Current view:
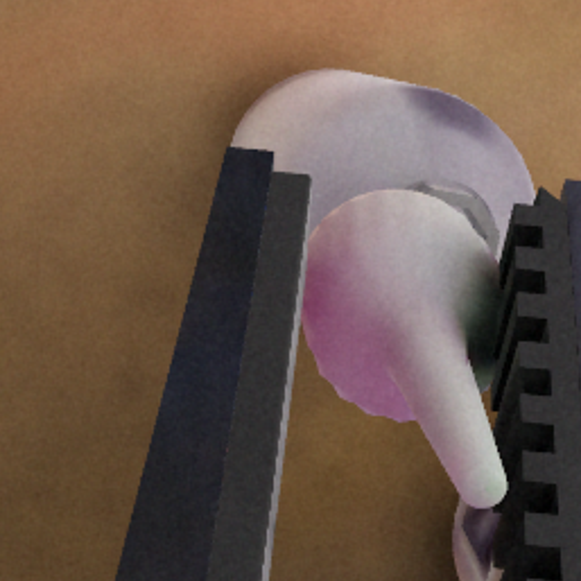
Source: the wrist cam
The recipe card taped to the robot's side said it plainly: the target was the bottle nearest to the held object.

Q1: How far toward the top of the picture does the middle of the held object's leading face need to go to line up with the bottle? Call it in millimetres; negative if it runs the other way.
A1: -2

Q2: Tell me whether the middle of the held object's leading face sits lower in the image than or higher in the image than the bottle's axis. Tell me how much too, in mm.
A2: Higher, 2 mm

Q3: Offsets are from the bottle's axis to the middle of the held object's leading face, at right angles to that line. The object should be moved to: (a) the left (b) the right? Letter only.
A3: b

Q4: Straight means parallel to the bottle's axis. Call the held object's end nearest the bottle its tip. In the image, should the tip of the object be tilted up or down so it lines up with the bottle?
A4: down

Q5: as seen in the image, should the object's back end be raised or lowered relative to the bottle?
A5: it should be raised.
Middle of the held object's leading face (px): (390, 280)
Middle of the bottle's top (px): (443, 246)
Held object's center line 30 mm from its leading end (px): (460, 447)
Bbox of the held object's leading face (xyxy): [295, 185, 486, 371]
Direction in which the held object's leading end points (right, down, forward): [-0.10, -0.21, 0.97]
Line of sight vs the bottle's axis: 14.1°
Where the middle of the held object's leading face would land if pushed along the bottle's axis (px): (353, 230)
